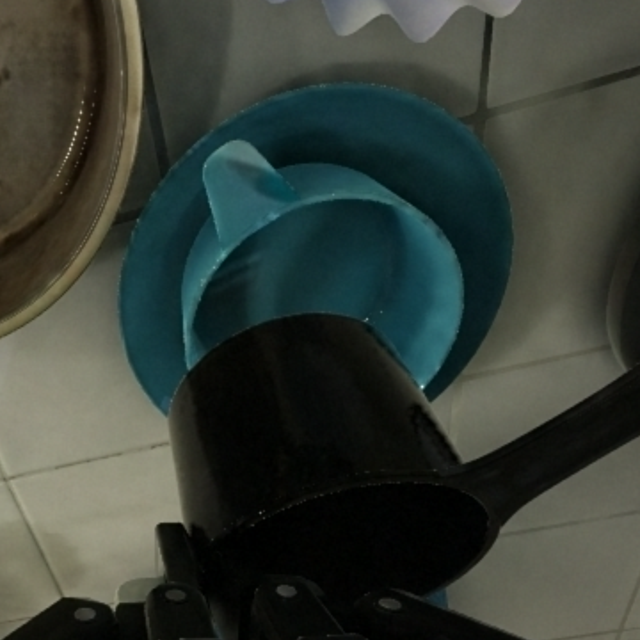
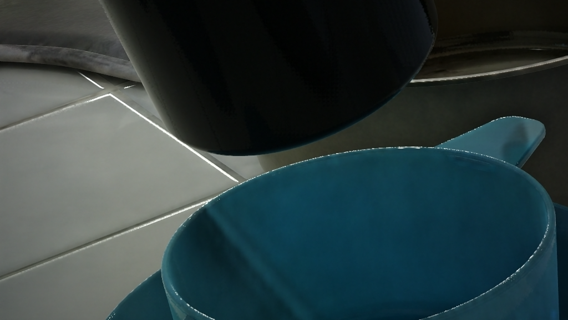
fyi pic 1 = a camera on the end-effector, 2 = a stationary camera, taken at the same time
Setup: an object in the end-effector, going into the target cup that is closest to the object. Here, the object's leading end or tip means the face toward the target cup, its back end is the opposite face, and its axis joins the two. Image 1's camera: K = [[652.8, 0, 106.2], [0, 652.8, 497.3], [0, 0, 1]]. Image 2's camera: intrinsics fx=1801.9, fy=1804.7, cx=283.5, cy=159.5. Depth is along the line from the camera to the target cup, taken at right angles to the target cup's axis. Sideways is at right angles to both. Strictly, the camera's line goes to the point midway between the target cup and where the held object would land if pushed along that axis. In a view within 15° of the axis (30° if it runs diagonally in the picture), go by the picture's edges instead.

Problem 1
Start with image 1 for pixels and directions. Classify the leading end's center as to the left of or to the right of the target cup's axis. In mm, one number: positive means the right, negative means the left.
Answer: -19.7
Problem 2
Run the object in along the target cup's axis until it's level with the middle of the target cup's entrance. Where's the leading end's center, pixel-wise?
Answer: (259, 344)
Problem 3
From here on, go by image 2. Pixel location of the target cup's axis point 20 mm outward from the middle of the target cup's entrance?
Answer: (345, 159)
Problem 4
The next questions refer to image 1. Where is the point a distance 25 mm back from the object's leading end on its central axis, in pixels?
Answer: (300, 462)
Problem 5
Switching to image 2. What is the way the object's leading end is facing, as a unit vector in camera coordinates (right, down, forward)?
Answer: [0.34, 0.77, 0.54]
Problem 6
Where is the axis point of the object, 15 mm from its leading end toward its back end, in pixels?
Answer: (280, 19)
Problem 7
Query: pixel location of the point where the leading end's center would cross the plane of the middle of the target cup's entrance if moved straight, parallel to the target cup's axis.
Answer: (323, 201)
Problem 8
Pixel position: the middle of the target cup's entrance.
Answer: (357, 234)
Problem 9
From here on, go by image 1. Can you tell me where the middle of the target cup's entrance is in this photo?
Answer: (321, 337)
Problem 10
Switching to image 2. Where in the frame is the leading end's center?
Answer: (301, 70)
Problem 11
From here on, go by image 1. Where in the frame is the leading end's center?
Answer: (278, 400)
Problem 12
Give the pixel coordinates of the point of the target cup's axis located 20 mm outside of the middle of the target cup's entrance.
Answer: (336, 366)
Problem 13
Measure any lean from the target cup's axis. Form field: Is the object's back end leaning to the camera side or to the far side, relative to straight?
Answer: The back end leans 14° to the far side.
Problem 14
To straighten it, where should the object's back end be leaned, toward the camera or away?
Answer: It should be leaned toward the camera.
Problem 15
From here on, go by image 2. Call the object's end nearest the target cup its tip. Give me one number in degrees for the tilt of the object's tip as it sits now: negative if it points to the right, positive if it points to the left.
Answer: -11°
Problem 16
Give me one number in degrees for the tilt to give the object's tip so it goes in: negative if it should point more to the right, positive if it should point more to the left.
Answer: +11°
